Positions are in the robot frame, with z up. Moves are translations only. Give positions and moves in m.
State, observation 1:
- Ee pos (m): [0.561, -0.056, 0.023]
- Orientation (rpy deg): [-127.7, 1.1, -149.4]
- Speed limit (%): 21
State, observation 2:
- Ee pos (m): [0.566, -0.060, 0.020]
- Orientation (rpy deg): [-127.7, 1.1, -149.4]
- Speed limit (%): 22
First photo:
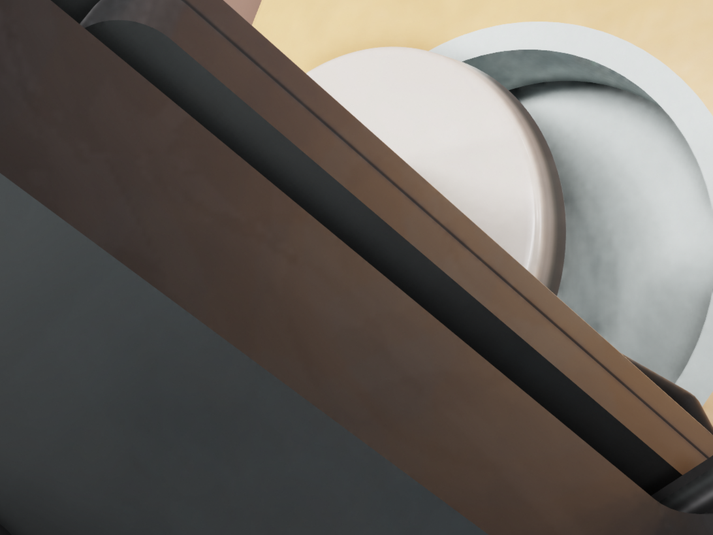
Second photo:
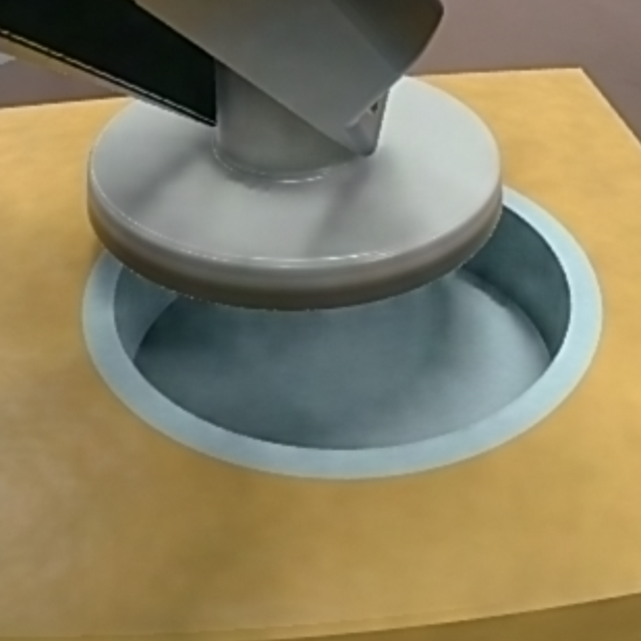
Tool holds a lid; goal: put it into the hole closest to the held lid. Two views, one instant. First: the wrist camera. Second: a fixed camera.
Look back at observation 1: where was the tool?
[0.561, -0.056, 0.023]
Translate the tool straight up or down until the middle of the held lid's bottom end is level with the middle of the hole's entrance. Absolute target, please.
[0.566, -0.060, 0.012]
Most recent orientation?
[-127.7, 1.1, -149.4]
